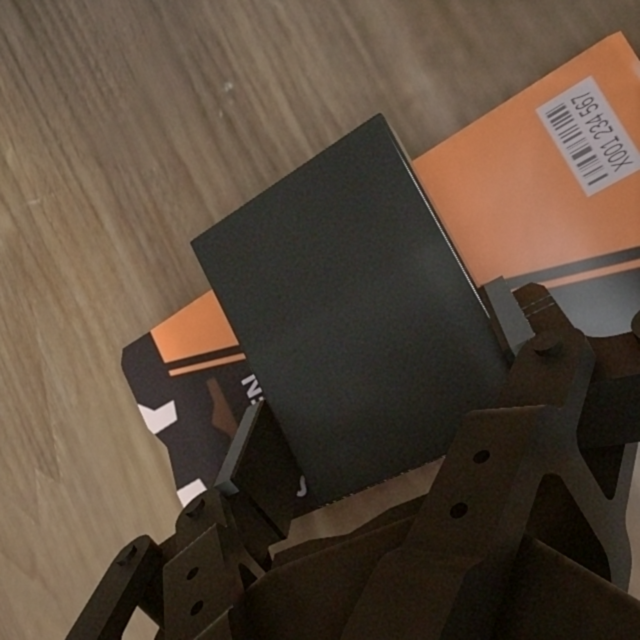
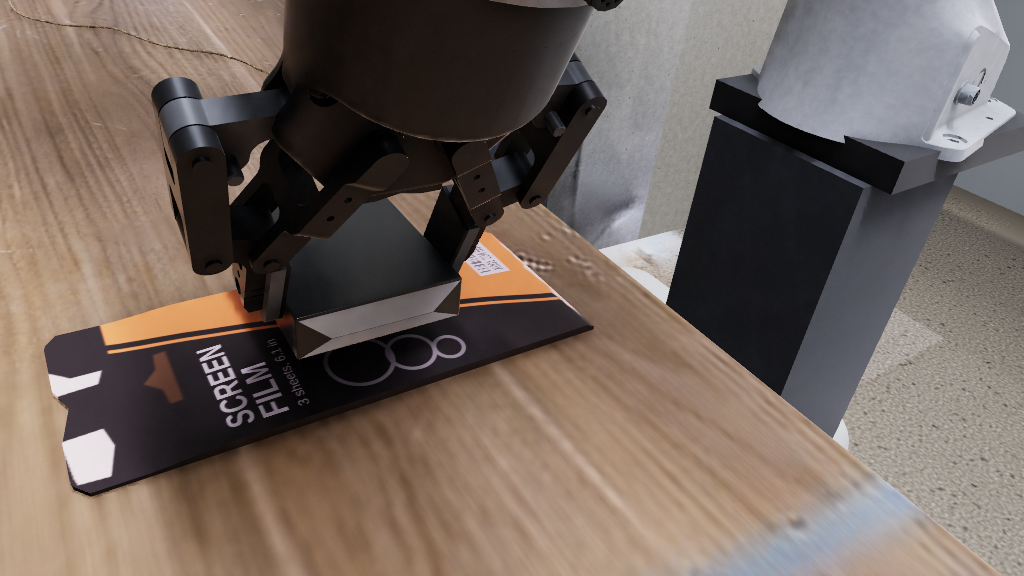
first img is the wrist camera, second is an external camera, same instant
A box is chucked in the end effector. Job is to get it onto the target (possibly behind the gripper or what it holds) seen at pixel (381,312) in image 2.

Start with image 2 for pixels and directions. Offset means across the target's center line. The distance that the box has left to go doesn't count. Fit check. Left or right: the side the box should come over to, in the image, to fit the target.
Right
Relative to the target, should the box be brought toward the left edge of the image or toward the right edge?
It should be brought toward the right edge.
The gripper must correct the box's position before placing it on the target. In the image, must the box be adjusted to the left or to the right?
To the right
